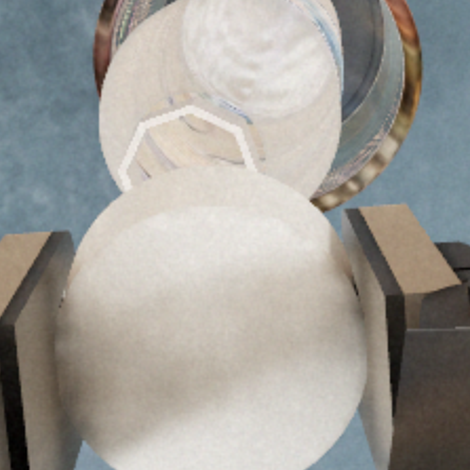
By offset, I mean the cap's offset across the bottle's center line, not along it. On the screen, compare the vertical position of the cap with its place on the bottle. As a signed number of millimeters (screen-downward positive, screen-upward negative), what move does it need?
+6 mm
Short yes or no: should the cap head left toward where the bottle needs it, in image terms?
Yes
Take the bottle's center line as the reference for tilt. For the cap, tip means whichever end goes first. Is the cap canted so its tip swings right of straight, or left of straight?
Left
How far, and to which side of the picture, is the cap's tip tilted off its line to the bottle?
5° to the left
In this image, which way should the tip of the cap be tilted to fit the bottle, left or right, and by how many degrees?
Right, 5 degrees
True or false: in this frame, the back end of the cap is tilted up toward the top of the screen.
False
